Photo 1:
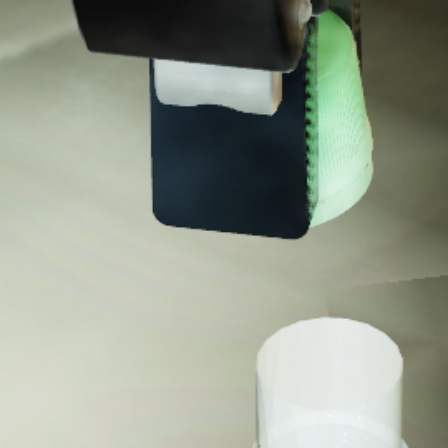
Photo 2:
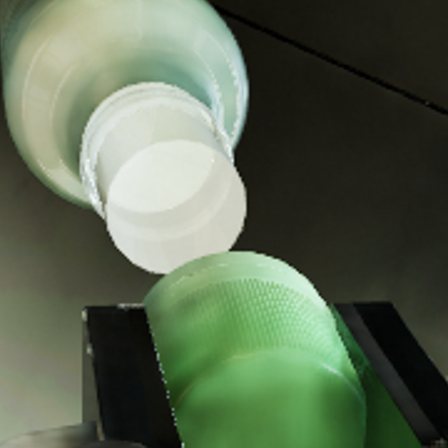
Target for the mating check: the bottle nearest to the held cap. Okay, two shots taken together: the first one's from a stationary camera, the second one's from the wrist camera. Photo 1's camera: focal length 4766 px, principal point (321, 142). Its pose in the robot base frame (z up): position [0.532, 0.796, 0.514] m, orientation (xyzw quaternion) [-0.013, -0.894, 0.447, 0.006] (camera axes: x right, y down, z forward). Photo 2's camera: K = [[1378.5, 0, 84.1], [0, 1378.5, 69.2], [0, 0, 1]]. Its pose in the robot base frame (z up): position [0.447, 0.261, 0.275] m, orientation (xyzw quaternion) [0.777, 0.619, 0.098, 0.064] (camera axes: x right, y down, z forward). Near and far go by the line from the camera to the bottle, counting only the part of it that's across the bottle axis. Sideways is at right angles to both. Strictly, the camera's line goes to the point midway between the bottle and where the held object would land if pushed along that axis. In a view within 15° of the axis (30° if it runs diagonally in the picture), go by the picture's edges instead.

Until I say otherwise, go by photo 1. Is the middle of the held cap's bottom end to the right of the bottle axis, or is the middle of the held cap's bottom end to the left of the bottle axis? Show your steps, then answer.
Leading end at (282, 180), bottle at (329, 363)
Gap along the axis ≈ 33.3 mm
Pushed straight on, it lands at (284, 367)
Its miss has a component of 45.4 px left
Scale that way ≈ 7.06 px/mm
Offset = 45.4 / 7.06 = 6.4 mm
=> left
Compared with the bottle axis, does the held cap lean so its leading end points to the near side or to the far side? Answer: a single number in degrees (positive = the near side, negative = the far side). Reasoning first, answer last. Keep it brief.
If it were straight, the held cap would be seen about 53° from end-on
It's seen about 55° from end-on
Its tail end leans 55 - 53 = 2° to the far side, so its leading end points to the near side
=> +2
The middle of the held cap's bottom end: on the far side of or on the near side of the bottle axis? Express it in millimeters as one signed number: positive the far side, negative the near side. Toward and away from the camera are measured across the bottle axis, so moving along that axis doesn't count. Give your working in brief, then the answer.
Photo 1: leading end at (282, 180), bottle at (329, 363)
Photo 2: leading end at (228, 339), bottle at (175, 208)
Let g be the gap along the axis, d the offset away from photo 1's camera, and s the offset to the right in photo 1
s ≈ -6.4 mm
In photo 1 it looks 25.1 mm out along the axis: 0.77 g + 0.64 d = 25.1
In photo 2 it looks -0.5 mm across the axis (right is positive): -0.98 d + 0.21 s = -0.5
Solving: g = 33.3 mm, d = -0.9 mm
=> -0.9
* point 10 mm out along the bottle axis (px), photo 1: (329, 308)
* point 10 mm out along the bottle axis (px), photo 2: (185, 230)
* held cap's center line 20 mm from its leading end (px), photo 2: (258, 434)
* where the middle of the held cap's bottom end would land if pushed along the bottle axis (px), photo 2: (189, 247)
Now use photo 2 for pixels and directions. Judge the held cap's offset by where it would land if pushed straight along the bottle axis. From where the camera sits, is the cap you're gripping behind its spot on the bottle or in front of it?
Behind
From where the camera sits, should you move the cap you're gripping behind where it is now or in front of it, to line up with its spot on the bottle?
In front
